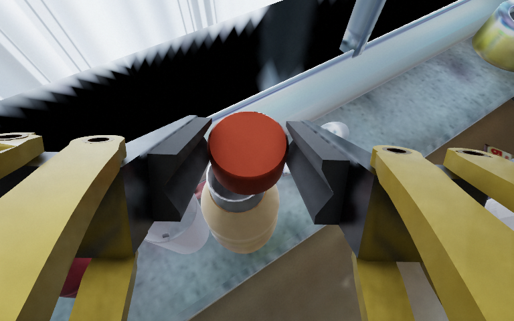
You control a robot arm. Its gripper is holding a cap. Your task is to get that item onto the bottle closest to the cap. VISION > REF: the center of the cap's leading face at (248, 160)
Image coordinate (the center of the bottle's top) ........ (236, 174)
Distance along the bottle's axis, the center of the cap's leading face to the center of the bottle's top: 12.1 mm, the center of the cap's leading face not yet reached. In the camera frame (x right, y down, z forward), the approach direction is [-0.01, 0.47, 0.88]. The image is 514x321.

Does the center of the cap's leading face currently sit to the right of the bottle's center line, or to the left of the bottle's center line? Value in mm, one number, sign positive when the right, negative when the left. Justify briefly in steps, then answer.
Leading end at (248, 160), bottle at (236, 174)
Gap along the axis ≈ 12.1 mm
Pushed straight on, it lands at (248, 170)
Its miss has a component of 12.4 px to the right
Scale that way ≈ 1.68 px/mm
Offset = 12.4 / 1.68 = 7.4 mm
So: +7.4
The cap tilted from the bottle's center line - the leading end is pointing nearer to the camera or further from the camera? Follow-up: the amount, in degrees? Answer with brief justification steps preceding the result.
If it were straight, the cap would be seen about 28° from end-on
It's seen about 28° from end-on
Its tail end leans 28 - 28 = 0°
So: 0 degrees
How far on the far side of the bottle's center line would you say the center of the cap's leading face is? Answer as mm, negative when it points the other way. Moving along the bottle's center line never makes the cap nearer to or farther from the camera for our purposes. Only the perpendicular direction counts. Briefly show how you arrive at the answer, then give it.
Leading end at (248, 160), bottle at (236, 174)
Gap along the axis ≈ 12.1 mm
Pushed straight on, it lands at (248, 170)
Its miss has a component of 2.6 px further from the camera
Scale that way ≈ 1.51 px/mm
Offset = 2.6 / 1.51 = 1.7 mm
So: +1.7
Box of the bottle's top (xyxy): [205, 148, 266, 203]
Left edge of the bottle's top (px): (205, 177)
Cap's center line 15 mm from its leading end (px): (248, 147)
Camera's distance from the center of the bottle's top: 14.7 cm
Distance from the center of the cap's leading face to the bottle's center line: 7.6 mm
